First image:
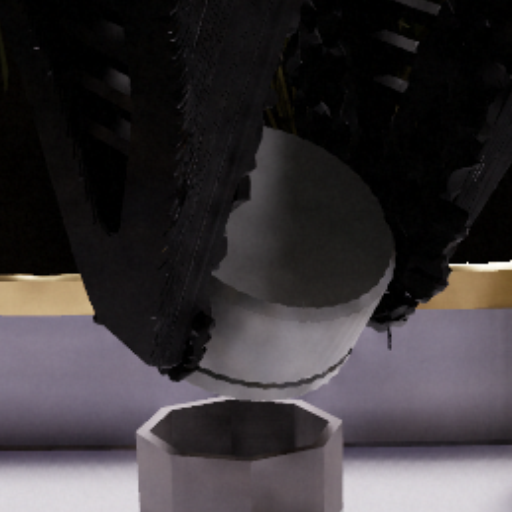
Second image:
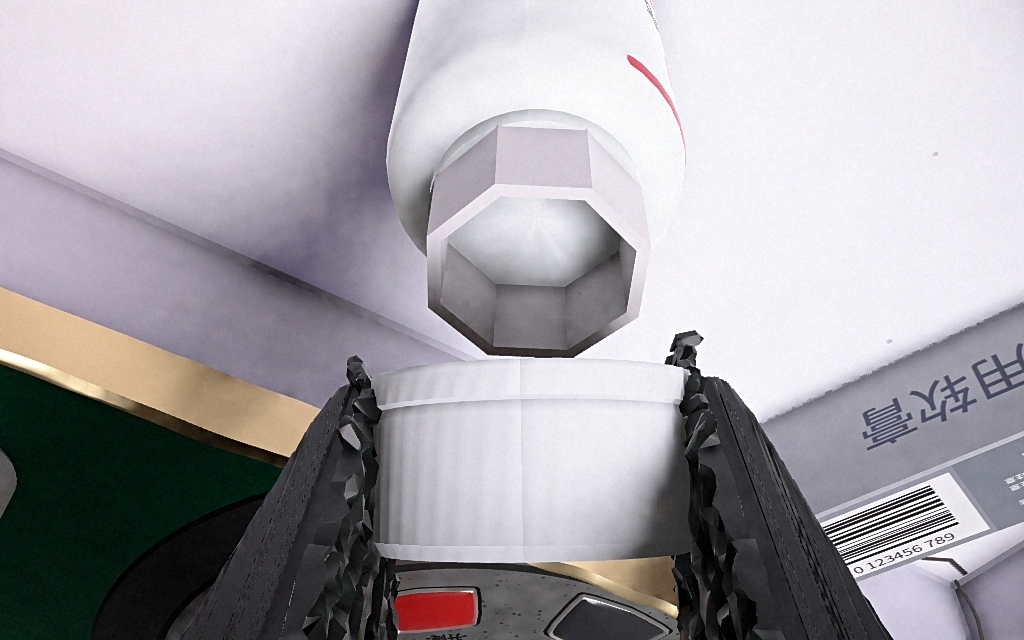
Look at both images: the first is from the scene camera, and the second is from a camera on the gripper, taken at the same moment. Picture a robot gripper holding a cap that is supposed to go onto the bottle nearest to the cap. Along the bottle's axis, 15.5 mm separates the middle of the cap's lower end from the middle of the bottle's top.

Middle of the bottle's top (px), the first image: (239, 426)
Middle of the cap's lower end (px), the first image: (230, 301)
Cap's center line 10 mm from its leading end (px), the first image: (259, 244)
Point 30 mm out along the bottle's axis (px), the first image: (232, 177)
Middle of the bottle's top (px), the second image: (536, 278)
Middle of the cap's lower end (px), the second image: (531, 380)
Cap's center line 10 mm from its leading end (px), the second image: (533, 490)
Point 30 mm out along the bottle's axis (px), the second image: (537, 510)
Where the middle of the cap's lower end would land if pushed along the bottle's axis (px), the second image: (531, 275)
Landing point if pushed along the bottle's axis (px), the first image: (234, 426)

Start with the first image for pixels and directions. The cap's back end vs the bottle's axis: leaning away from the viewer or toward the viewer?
Toward

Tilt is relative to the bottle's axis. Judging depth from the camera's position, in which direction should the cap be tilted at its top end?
Away from the camera's position

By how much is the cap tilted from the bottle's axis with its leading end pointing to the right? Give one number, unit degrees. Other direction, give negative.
-20

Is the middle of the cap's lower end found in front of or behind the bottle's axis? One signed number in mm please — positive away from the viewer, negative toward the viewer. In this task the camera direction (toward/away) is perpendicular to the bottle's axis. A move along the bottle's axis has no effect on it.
0.1

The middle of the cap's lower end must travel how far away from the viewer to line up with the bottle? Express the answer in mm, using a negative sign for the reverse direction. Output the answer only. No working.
-0.1

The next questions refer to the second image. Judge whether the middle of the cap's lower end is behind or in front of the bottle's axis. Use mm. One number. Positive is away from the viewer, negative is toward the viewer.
-0.4

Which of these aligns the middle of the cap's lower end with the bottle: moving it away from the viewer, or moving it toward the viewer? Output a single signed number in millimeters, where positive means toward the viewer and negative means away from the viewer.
-0.4
